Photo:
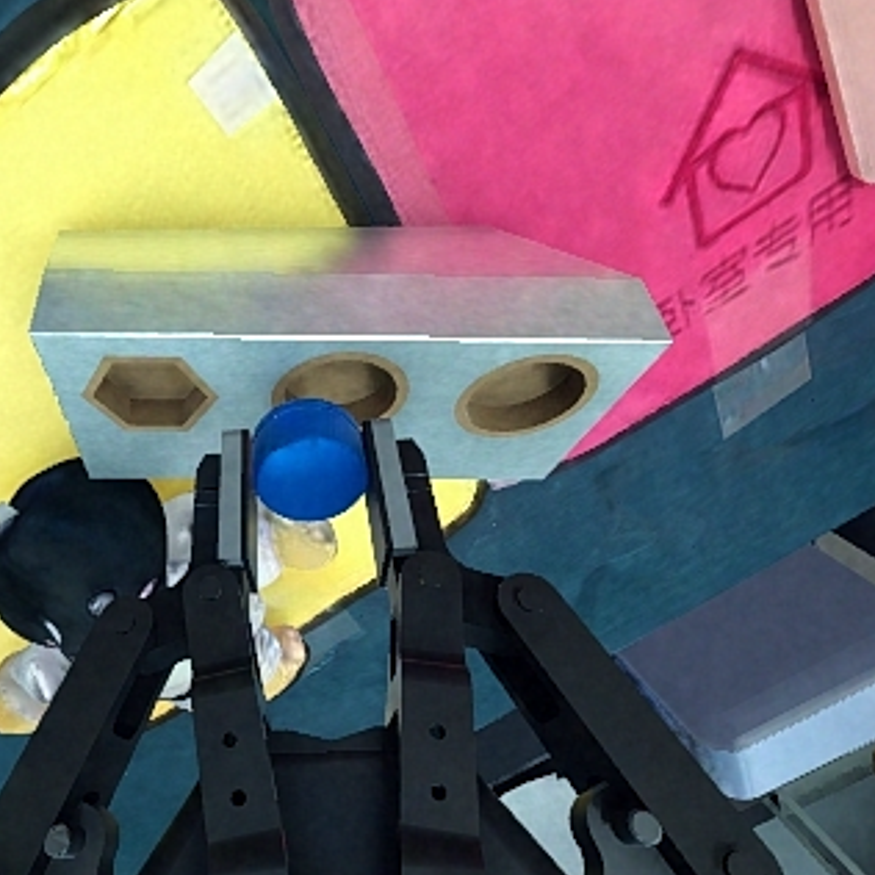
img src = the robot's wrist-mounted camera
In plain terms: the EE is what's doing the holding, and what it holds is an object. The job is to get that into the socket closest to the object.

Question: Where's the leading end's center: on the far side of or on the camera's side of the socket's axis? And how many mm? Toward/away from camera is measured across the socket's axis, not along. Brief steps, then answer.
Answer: Leading end at (306, 442), socket at (339, 398)
Gap along the axis ≈ 19.8 mm
Pushed straight in, it lands at (302, 385)
Its miss has a component of 16.5 px towards the camera
Scale that way ≈ 2.08 px/mm
Offset = 16.5 / 2.08 = 7.9 mm
Answer: camera's side, 7.9 mm
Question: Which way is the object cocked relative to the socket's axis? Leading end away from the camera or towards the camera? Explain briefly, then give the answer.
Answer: If it were straight, the object would be seen about 57° from end-on
It's seen about 38° from end-on
Its back end leans 57 - 38 = 19° towards the camera, so its leading end points away from the camera
Answer: away
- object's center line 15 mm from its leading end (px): (309, 479)
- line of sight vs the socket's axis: 53 deg
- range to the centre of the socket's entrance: 17.6 cm
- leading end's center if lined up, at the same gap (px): (346, 454)
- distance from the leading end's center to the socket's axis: 13.3 mm
